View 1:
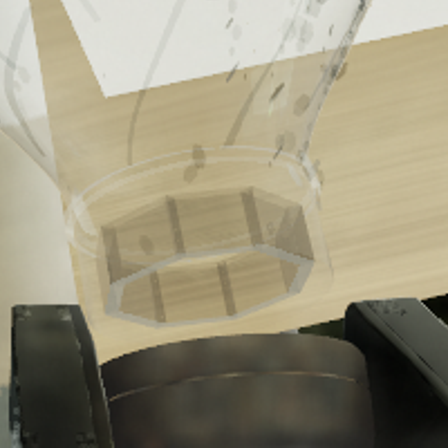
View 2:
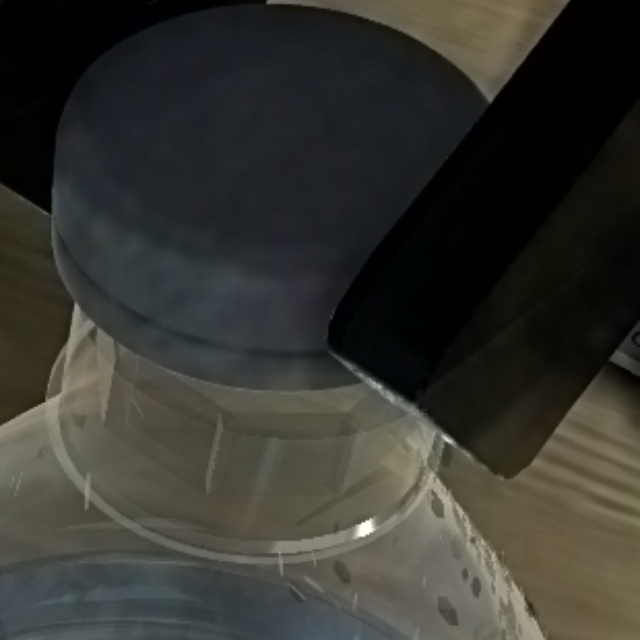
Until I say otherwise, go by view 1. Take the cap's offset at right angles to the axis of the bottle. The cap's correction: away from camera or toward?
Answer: Toward the camera.
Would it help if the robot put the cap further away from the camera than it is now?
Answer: No
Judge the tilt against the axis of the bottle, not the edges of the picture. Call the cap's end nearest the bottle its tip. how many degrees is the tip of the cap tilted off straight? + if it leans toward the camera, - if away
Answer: +4.8°
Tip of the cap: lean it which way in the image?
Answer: Left
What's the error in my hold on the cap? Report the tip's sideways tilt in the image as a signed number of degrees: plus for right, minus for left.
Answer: 4.4°
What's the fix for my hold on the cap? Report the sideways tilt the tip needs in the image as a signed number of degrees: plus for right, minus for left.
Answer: -4.4°
